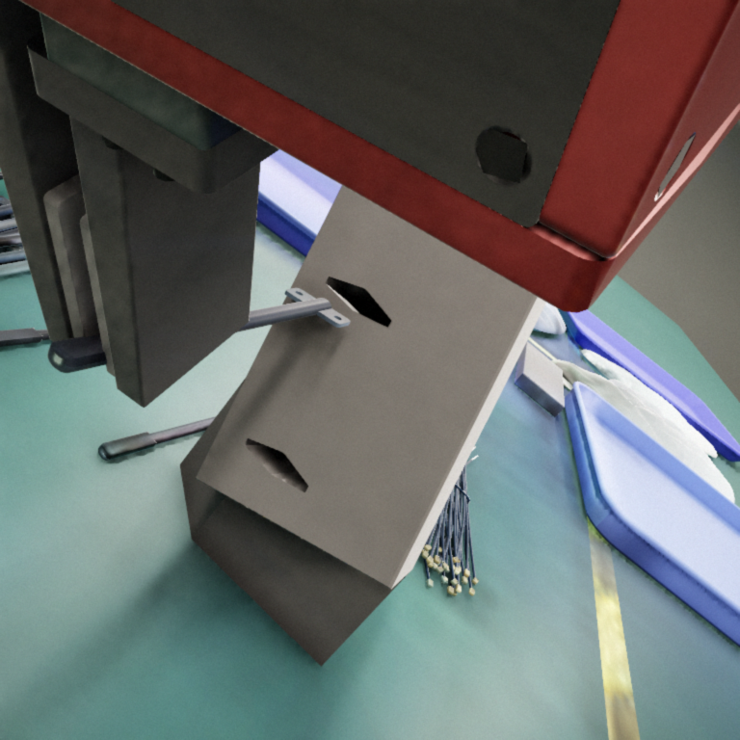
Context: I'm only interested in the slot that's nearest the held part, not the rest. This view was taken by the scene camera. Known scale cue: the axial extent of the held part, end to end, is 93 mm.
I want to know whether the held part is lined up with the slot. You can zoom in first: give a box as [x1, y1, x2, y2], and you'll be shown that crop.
[200, 170, 420, 390]
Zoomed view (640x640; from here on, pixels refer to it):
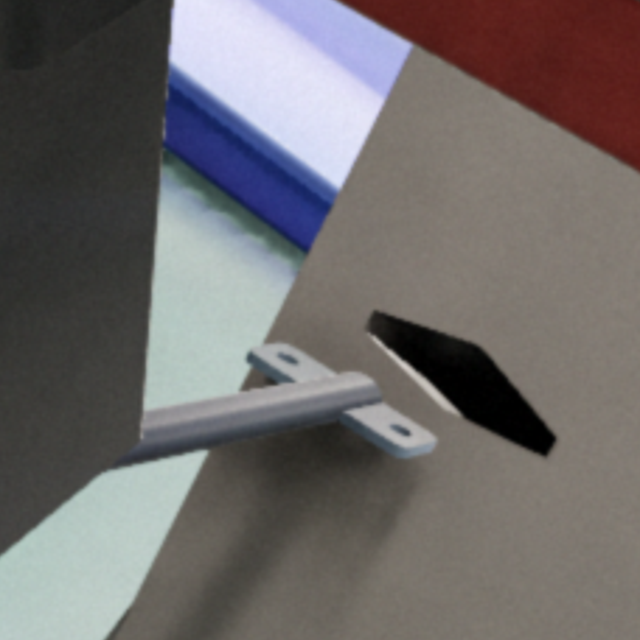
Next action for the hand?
Tilt the held part's back end 14° right and 15° toward the top of the picture, pivoting on its leading end. Move the held part 9 mm right and 1 mm toward the top of the picture. Then slide it straight in.
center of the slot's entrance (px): [461, 377]
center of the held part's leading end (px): [361, 392]
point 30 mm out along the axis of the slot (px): [382, 309]
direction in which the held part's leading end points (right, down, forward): [0.42, -0.17, 0.89]
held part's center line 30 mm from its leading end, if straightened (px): [266, 326]
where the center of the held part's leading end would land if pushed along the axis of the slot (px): [368, 397]
